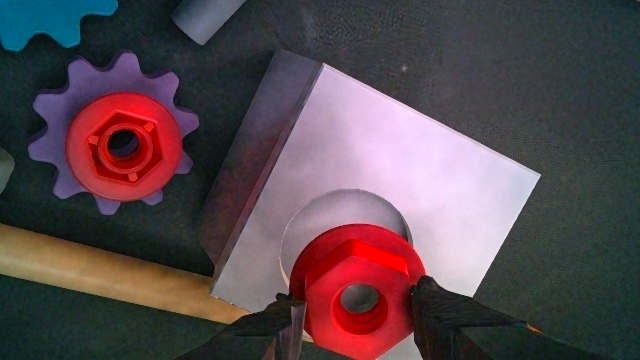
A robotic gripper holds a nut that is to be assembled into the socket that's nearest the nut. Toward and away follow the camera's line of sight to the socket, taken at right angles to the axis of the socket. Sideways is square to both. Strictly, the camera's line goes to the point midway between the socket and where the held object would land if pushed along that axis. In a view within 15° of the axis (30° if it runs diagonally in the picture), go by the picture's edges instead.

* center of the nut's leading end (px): (358, 288)
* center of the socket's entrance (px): (347, 254)
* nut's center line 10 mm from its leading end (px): (359, 304)
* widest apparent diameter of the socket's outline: 135 px
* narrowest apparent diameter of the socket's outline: 128 px
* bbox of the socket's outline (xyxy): [279, 189, 413, 317]
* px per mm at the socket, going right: 3.5
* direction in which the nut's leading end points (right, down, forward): [0.02, -0.22, 0.98]
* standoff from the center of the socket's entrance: 26.1 mm
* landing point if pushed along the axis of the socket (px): (345, 256)

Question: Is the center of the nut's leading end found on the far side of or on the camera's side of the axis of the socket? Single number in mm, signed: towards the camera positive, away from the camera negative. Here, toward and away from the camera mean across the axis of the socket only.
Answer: -0.3

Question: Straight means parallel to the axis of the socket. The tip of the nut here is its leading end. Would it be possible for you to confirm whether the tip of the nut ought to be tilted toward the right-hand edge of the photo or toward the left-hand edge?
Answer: It ought to be tilted toward the left-hand edge.

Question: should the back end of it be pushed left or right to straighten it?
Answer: right
